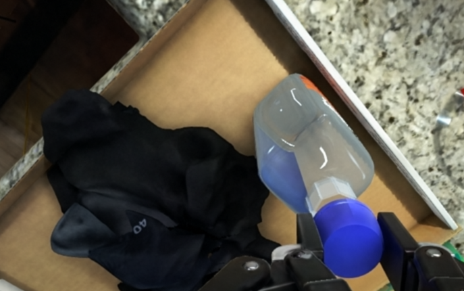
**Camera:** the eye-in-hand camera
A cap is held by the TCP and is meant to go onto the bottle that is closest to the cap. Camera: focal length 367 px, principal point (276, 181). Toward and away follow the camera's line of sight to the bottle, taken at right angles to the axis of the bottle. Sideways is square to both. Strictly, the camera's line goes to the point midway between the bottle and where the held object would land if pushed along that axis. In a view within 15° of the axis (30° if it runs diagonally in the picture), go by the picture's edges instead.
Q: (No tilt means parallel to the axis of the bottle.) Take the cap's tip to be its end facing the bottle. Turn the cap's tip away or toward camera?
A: toward
